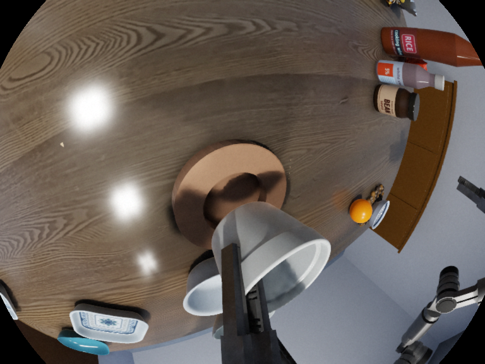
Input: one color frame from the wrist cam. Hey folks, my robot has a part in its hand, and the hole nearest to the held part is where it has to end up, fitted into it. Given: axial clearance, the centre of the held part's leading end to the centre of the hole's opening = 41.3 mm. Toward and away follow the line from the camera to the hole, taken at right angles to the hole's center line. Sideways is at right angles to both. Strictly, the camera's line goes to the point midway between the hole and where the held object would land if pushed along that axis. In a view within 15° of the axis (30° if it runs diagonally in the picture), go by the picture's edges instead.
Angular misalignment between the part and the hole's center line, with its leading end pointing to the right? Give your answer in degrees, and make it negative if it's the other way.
-1

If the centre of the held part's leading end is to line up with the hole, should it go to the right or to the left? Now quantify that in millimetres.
right, 9.8 mm

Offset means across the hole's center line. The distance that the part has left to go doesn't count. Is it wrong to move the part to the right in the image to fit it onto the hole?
No
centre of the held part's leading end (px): (246, 233)
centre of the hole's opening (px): (237, 204)
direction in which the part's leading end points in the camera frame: [-0.46, -0.41, 0.79]
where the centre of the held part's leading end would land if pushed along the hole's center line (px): (229, 209)
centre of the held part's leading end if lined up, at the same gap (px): (255, 227)
